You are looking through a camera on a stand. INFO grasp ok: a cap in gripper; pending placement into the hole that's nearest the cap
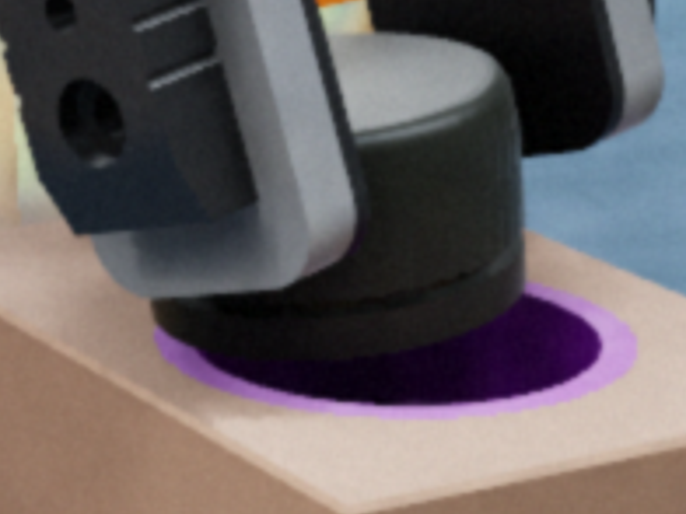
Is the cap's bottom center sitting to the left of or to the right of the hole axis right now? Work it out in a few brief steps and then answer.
Bottom at [338, 295], hole at [394, 337]
Gap along the axis ≈ 2.1 mm
Pushed straight in, it lands at [337, 321]
Its miss has a component of 57.6 px to the left
Scale that way ≈ 13.09 px/mm
Offset = 57.6 / 13.09 = 4.4 mm
=> left
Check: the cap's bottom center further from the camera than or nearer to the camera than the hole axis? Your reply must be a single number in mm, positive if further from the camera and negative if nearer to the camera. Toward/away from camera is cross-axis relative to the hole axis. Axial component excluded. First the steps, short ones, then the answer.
Bottom at [338, 295], hole at [394, 337]
Gap along the axis ≈ 2.1 mm
Pushed straight in, it lands at [337, 321]
Its miss has a component of 14.8 px further from the camera
Scale that way ≈ 4.11 px/mm
Offset = 14.8 / 4.11 = 3.6 mm
=> 3.6
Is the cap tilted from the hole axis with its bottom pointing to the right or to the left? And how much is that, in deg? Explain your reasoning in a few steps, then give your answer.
Bottom at [338, 295]
10 mm back along its center line: [326, 173]
If it were straight, that would be at [341, 170]
The difference has a component of 14.7 px to the left
At about 13.18 px/mm, that's 14.7 / 13.18 = 1.1 mm
Its tail end leans asin(1.1 / 10) = 6° that way, so its bottom points to the right
=> right, 6 degrees
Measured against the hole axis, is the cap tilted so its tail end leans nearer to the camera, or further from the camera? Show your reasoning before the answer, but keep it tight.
If it were straight, the cap would be seen about 72° from end-on
It's seen about 69° from end-on
Its tail end leans 72 - 69 = 3° nearer to the camera, so its bottom points further from the camera
=> nearer
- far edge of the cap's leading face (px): [340, 232]
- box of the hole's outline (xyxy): [190, 275, 602, 406]
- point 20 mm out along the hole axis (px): [402, 84]
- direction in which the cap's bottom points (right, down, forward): [0.13, 0.92, 0.36]
